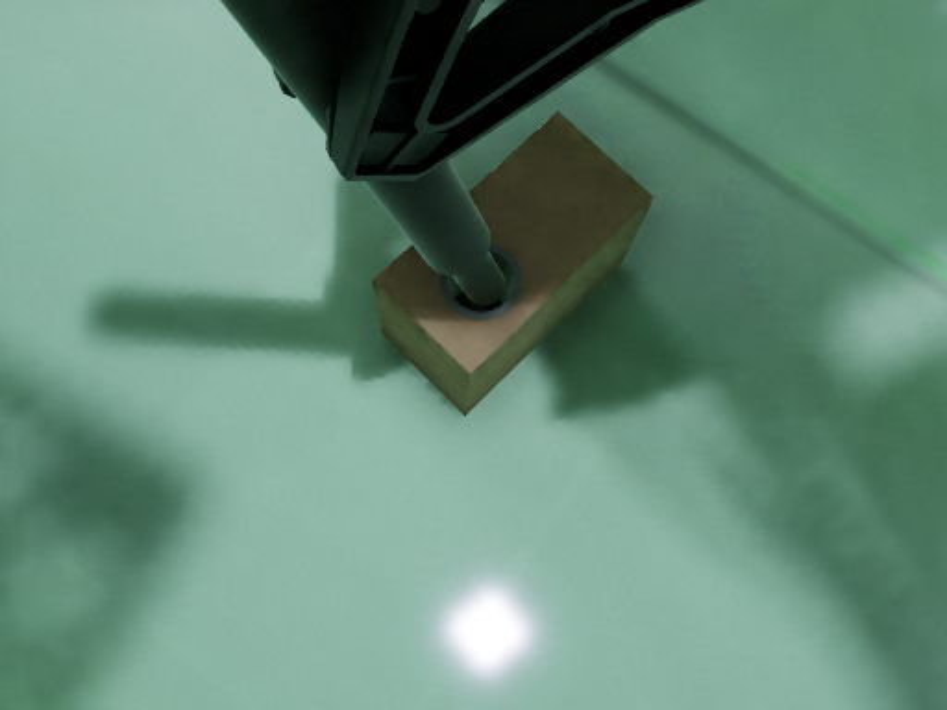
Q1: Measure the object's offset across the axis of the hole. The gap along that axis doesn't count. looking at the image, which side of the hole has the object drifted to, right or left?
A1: right

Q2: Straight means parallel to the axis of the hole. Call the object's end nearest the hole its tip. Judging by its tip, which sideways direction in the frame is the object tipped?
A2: Right

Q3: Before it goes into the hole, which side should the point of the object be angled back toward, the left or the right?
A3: It should be angled back toward the left.

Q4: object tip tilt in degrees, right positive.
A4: 15

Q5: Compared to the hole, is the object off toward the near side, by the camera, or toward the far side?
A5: Toward the near side, 1.6 mm.

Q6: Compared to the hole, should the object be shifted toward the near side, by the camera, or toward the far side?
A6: Toward the far side, 1.6 mm.
